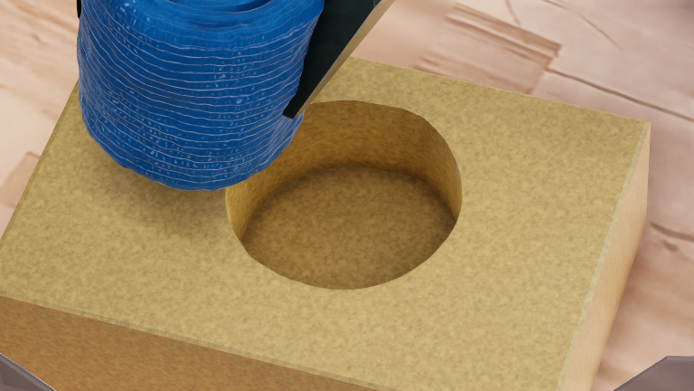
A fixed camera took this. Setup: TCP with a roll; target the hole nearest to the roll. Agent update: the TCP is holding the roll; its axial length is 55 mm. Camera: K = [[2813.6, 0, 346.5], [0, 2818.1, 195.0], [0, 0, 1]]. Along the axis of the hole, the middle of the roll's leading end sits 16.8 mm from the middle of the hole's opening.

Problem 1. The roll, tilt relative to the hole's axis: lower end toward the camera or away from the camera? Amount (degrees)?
3° away
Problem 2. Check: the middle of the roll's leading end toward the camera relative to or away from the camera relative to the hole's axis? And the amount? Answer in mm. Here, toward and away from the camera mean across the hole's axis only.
16.4 mm away
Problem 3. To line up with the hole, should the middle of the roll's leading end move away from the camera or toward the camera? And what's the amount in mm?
16.4 mm toward
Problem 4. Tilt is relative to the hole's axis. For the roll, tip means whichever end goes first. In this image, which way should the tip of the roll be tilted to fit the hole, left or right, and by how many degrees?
Right, 10 degrees
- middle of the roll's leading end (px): (190, 102)
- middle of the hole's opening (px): (344, 190)
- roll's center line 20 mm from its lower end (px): (198, 46)
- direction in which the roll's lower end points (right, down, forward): [-0.13, 0.57, 0.81]
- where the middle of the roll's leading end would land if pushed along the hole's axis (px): (198, 149)
